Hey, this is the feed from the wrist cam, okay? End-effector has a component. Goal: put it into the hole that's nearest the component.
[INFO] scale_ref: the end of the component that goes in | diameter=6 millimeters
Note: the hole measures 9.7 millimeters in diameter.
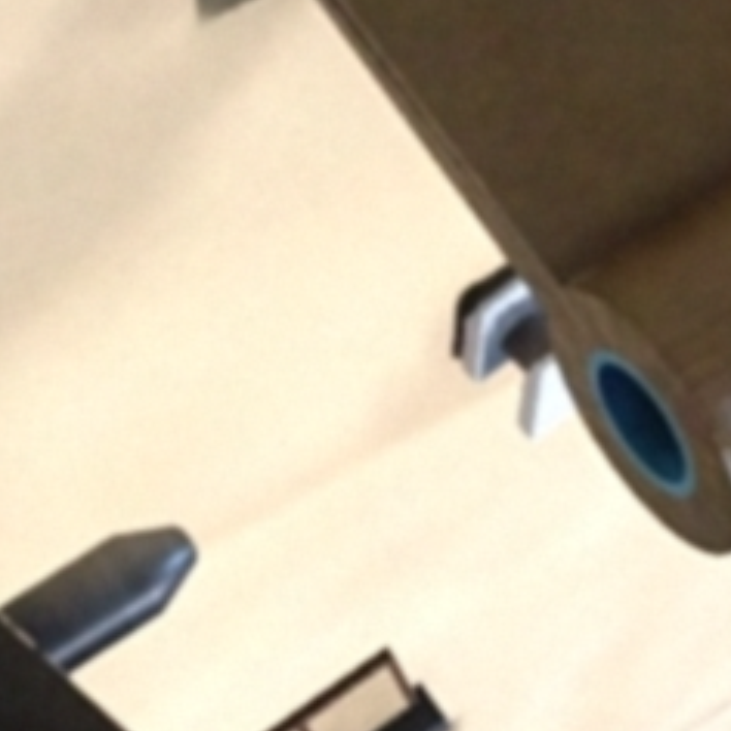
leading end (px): (189, 540)
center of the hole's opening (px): (640, 423)
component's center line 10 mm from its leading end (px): (57, 625)
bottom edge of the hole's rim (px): (679, 484)
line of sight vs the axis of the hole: 71 degrees
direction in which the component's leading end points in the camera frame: [0.83, -0.52, 0.21]
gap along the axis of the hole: 31.5 mm
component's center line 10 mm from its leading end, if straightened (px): (55, 623)
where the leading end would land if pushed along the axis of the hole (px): (591, 292)

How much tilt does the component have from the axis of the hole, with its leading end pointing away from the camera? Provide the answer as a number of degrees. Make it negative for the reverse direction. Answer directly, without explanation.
1

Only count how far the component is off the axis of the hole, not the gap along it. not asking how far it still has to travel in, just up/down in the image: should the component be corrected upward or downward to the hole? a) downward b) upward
a

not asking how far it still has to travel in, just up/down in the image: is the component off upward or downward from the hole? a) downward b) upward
b

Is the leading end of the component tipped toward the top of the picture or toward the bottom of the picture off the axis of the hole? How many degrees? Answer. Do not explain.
1 degree up

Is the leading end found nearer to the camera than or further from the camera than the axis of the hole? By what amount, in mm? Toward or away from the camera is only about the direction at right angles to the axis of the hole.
5.7 mm nearer

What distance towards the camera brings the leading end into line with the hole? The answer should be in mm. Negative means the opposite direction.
-5.7
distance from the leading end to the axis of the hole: 10.9 mm
